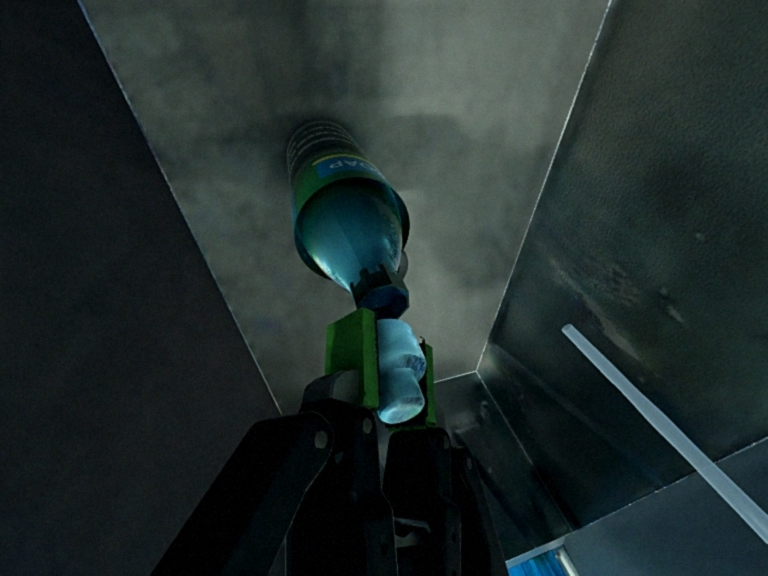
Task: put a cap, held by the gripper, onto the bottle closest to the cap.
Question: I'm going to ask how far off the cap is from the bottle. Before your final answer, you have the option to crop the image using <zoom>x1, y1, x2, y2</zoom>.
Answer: <zoom>290, 270, 490, 470</zoom>
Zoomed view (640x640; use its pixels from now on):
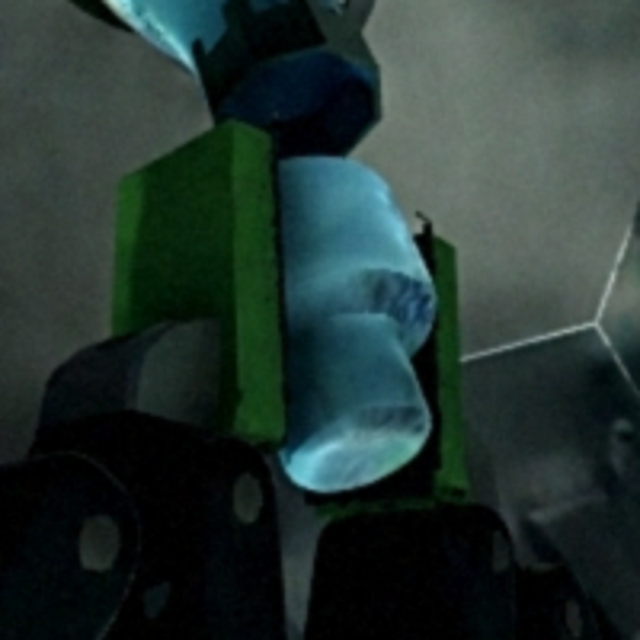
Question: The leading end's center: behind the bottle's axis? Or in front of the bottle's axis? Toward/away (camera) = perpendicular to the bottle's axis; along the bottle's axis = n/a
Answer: behind
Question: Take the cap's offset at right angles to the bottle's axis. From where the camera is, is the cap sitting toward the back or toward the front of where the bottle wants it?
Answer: back
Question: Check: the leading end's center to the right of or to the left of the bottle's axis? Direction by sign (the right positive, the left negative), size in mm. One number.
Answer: -8.9
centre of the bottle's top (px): (300, 116)
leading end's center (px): (283, 233)
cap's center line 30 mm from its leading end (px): (347, 412)
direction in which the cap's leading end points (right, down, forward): [-0.29, -0.62, 0.73]
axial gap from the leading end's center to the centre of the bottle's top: 15.4 mm
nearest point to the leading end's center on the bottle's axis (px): (329, 186)
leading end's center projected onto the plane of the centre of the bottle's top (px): (258, 161)
